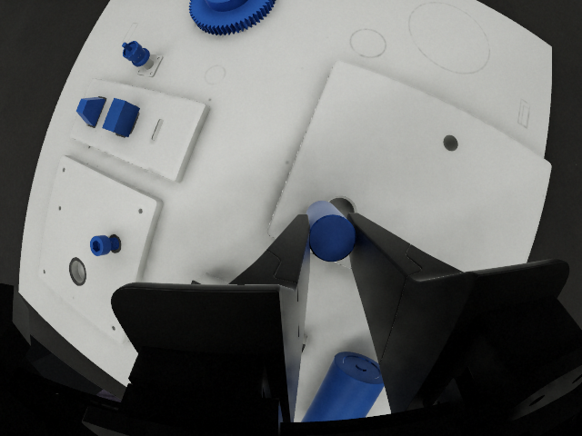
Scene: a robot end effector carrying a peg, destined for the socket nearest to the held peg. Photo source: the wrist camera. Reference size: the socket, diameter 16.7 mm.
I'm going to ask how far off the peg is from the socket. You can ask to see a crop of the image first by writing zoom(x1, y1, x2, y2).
zoom(240, 160, 370, 290)
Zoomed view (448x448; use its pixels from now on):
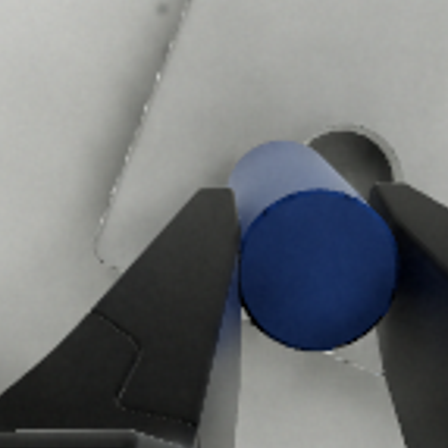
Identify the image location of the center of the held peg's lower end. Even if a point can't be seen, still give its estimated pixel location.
[281, 194]
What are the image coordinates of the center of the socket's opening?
[345, 182]
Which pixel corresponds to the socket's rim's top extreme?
[345, 124]
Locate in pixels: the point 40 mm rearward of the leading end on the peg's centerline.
[312, 250]
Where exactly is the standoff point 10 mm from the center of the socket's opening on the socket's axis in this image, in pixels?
[348, 181]
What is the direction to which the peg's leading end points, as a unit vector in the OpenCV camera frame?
[0.02, -0.15, 0.99]
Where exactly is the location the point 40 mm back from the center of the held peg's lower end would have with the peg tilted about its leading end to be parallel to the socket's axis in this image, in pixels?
[273, 197]
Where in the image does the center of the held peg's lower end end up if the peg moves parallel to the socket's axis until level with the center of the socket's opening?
[281, 194]
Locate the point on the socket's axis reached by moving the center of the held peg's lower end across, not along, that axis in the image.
[346, 181]
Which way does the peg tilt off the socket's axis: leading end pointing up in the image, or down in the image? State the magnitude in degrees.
up, 8.1 degrees
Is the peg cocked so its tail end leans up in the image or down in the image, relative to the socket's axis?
down
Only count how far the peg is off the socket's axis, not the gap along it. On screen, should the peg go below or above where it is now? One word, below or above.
above
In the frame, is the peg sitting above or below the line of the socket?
Below
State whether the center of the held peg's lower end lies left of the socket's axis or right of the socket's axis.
left
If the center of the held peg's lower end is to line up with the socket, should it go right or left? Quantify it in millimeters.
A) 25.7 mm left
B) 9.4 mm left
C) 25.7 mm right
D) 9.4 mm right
D
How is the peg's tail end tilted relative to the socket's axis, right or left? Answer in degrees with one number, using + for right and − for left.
5.9
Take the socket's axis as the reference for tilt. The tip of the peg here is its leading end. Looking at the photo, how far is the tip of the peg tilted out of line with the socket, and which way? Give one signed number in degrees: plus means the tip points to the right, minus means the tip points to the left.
-5.9°
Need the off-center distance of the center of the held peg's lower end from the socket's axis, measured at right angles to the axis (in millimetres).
9.6 mm
